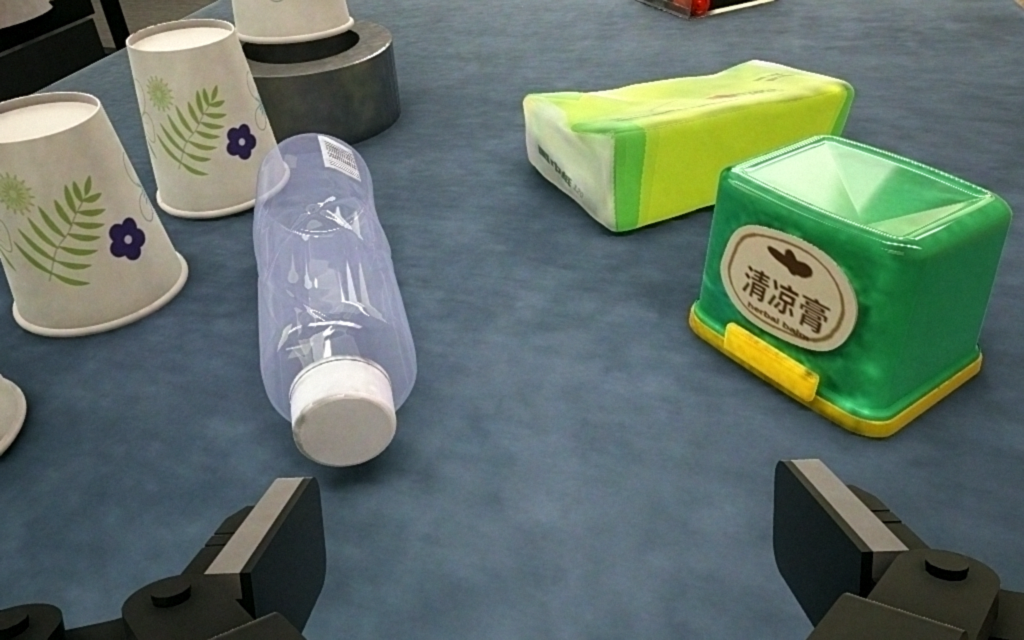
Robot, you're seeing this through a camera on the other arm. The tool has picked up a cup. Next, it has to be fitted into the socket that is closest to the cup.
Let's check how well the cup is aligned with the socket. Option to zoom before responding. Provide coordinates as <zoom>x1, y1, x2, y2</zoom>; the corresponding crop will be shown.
<zoom>180, 0, 410, 230</zoom>
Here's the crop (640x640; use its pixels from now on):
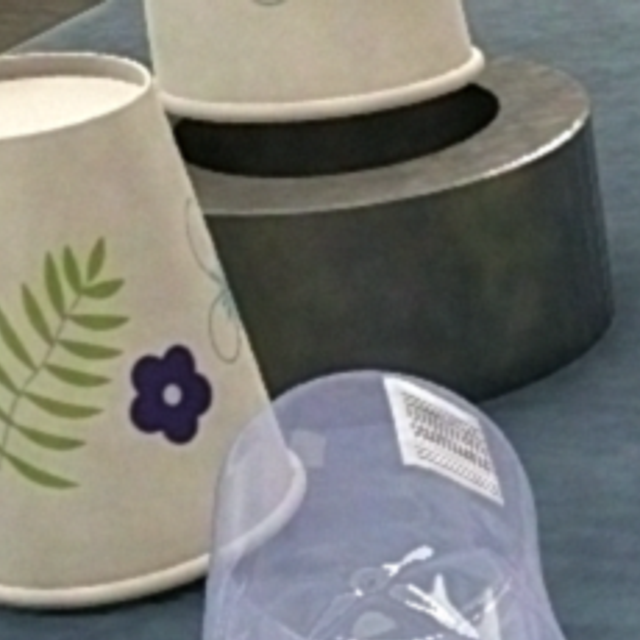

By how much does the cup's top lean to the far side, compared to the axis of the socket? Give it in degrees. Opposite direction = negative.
4.0

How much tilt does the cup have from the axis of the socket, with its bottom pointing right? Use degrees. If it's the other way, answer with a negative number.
-0.7

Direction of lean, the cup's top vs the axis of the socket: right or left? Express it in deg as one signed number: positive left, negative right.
-0.7
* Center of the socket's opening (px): (330, 121)
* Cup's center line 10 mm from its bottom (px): (305, 38)
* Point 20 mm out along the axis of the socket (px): (312, 31)
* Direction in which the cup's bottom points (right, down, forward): [0.05, 0.84, 0.54]

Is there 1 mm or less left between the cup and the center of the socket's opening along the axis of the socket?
No
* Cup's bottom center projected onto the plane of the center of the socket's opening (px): (322, 127)
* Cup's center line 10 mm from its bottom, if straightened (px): (304, 39)
